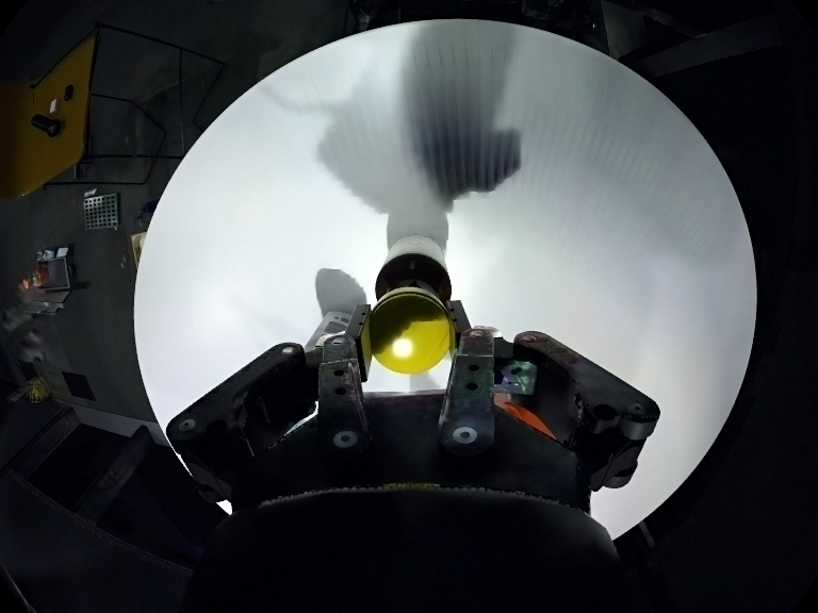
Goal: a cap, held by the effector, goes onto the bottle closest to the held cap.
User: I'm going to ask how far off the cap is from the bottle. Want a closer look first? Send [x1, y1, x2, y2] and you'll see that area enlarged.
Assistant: [340, 270, 480, 410]
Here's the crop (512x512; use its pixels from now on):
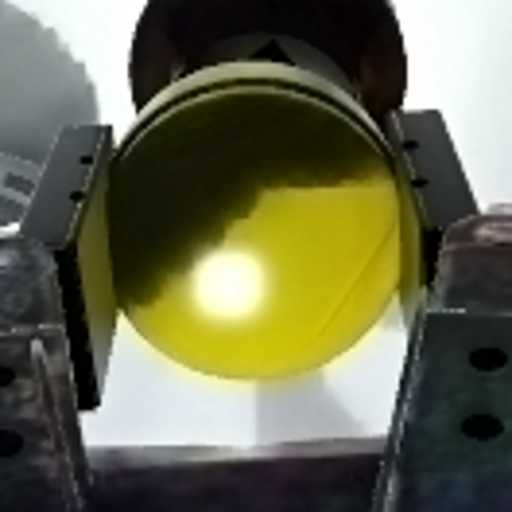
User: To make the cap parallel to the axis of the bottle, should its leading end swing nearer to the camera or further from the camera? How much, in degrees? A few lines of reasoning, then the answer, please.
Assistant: Leading end at (252, 205)
10 mm back along its center line: (253, 231)
If it were straight, that would be at (249, 238)
The difference has a component of 6.7 px nearer to the camera
At about 7.09 px/mm, that's 6.7 / 7.09 = 0.9 mm
Its back end leans asin(0.9 / 10) = 5° that way, so its leading end points further from the camera
Answer: Nearer, 5°
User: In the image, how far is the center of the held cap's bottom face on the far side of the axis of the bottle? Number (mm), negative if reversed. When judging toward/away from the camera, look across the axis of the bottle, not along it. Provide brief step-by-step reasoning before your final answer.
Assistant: Leading end at (252, 205), bottle at (262, 129)
Gap along the axis ≈ 28.6 mm
Pushed straight on, it lands at (260, 128)
Its miss has a component of 0.1 px nearer to the camera
Scale that way ≈ 6.0 px/mm
Offset = 0.1 / 6.0 = 0.0 mm
Answer: 0.0
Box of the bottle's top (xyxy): [163, 32, 361, 220]
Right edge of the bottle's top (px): (362, 138)
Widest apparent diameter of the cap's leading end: 292 px
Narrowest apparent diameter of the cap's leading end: 276 px
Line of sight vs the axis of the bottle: 21°
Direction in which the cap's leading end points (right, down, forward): [-0.01, -0.28, 0.96]
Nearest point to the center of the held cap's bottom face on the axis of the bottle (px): (255, 205)
